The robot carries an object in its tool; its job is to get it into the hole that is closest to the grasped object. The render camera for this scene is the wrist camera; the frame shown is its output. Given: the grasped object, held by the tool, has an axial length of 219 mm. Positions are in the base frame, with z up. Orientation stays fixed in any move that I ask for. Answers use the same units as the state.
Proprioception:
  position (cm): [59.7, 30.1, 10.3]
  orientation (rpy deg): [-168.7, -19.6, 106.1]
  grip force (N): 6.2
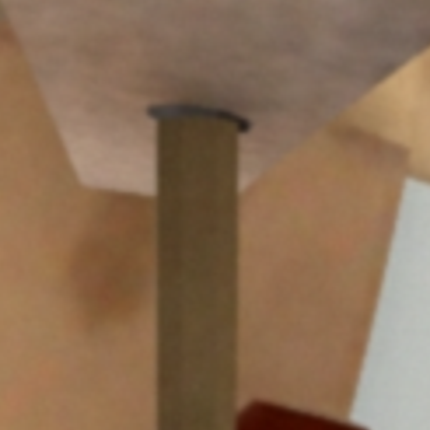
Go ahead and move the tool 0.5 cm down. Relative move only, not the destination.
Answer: [0.0, 0.0, -0.5]
